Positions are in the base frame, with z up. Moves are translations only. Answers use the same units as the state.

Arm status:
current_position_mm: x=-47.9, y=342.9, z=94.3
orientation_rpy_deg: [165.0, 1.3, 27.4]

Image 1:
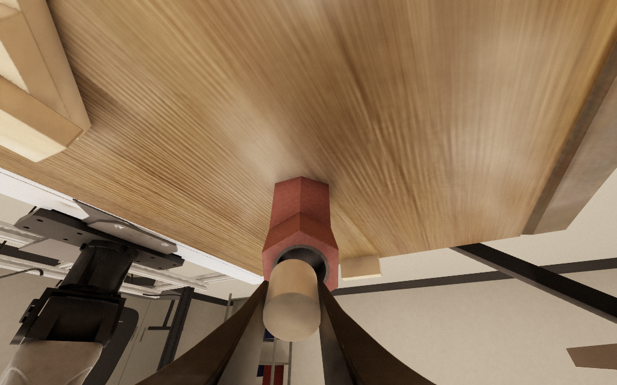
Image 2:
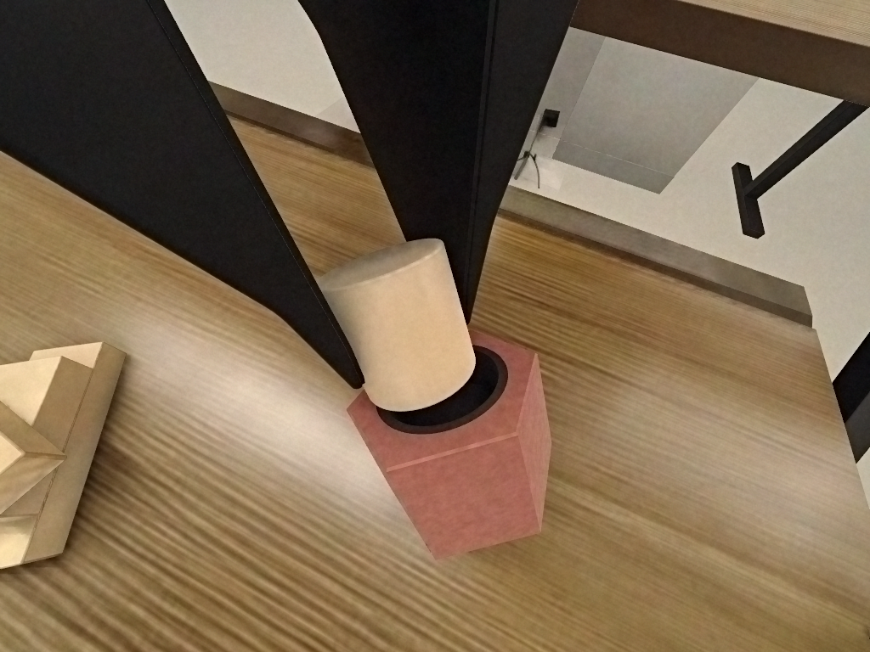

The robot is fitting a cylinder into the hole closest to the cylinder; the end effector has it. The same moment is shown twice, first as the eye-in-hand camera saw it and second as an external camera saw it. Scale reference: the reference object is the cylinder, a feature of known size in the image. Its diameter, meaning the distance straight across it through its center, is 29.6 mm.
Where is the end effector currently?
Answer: x=-47.9, y=342.9, z=94.3
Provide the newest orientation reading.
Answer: [165.0, 1.3, 27.4]
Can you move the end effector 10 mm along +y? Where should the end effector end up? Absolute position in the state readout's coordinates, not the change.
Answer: x=-47.9, y=352.9, z=94.3
